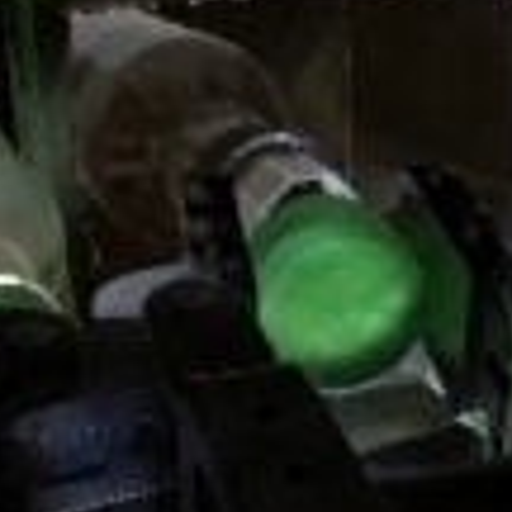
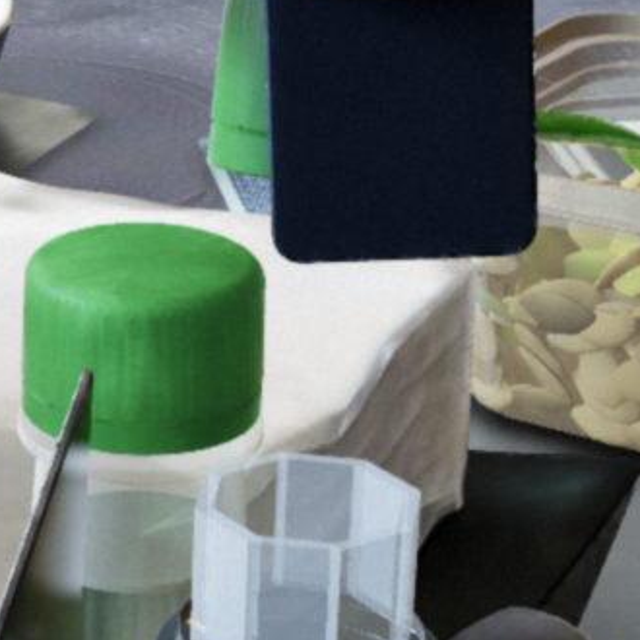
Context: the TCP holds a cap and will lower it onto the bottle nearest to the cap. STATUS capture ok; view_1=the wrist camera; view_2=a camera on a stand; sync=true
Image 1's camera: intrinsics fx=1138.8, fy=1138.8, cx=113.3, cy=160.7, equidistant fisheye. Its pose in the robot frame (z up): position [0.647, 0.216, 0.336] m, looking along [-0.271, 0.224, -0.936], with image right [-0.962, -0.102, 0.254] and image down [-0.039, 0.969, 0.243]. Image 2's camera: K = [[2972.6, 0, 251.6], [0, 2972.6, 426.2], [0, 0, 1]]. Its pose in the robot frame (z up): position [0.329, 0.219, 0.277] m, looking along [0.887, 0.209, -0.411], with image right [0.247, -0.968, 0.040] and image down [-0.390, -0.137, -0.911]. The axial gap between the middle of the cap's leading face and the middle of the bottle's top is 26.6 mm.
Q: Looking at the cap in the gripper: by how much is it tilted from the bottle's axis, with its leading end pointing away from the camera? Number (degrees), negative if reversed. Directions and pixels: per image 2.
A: -15
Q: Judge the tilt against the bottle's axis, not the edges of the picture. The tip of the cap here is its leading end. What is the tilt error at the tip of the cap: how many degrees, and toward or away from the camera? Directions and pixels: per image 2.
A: 15° toward the camera
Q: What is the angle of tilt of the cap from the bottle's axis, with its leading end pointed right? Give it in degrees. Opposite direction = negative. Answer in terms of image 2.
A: -3
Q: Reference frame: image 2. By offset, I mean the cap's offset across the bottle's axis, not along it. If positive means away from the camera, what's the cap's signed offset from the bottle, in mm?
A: +10.0 mm
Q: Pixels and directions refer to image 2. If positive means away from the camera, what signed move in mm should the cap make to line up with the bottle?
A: -10.0 mm
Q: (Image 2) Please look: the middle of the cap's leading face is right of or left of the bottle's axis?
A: Right
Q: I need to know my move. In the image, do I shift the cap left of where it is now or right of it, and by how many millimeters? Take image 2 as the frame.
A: Left of it, 2.3 mm
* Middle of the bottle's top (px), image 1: [309, 226]
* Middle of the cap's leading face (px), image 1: [320, 276]
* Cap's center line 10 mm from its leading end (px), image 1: [332, 298]
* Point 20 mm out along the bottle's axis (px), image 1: [360, 263]
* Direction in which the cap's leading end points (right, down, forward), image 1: [0.01, -0.22, 0.97]
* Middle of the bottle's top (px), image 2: [308, 498]
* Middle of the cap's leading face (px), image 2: [352, 178]
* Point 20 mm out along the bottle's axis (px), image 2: [319, 288]
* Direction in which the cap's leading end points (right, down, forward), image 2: [-0.10, 0.98, 0.17]
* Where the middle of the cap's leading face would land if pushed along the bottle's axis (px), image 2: [337, 452]
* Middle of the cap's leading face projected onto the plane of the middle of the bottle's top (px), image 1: [255, 224]
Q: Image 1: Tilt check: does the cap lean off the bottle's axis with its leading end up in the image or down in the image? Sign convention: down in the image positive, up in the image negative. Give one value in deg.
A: 2
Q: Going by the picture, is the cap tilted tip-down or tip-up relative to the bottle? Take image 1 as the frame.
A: tip-down
